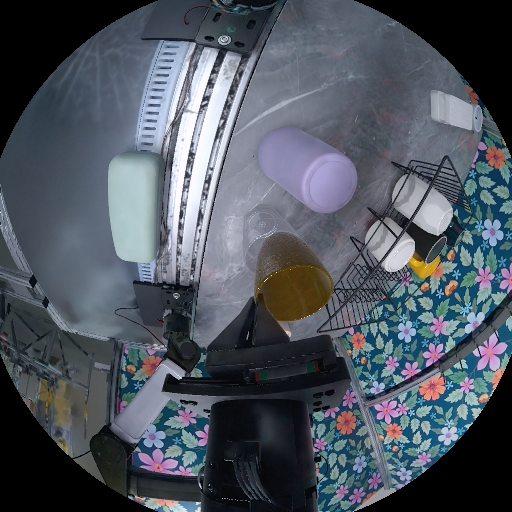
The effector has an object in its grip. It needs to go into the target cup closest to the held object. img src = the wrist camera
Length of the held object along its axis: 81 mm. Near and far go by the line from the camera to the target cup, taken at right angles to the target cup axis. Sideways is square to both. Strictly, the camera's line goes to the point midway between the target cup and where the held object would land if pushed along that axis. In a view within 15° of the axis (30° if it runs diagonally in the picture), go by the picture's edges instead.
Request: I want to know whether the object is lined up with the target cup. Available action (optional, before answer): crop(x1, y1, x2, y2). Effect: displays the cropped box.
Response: crop(180, 140, 370, 330)
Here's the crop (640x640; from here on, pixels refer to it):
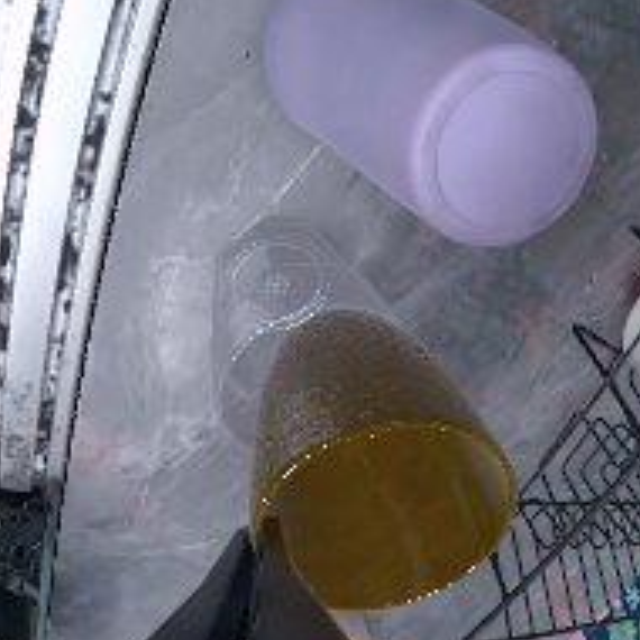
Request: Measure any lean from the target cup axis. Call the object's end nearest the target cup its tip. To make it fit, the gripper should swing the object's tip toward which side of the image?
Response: Left
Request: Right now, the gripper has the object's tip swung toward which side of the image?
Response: Right
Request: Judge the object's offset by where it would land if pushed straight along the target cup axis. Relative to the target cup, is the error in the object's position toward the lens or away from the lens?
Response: Toward the lens
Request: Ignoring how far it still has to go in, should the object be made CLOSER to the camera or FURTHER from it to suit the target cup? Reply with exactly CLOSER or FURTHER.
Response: FURTHER
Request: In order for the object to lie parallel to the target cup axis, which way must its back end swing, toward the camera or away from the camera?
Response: away
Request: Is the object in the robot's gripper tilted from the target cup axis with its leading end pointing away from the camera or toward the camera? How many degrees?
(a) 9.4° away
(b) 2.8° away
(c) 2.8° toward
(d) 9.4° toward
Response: a
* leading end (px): [340, 366]
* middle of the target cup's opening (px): [319, 392]
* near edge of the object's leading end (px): [319, 311]
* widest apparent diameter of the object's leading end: 133 px
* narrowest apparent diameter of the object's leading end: 111 px
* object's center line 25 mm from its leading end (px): [352, 406]
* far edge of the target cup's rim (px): [345, 450]
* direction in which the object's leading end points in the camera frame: [-0.05, -0.56, 0.82]
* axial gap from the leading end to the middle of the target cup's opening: 10.6 mm
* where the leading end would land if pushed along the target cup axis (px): [332, 348]
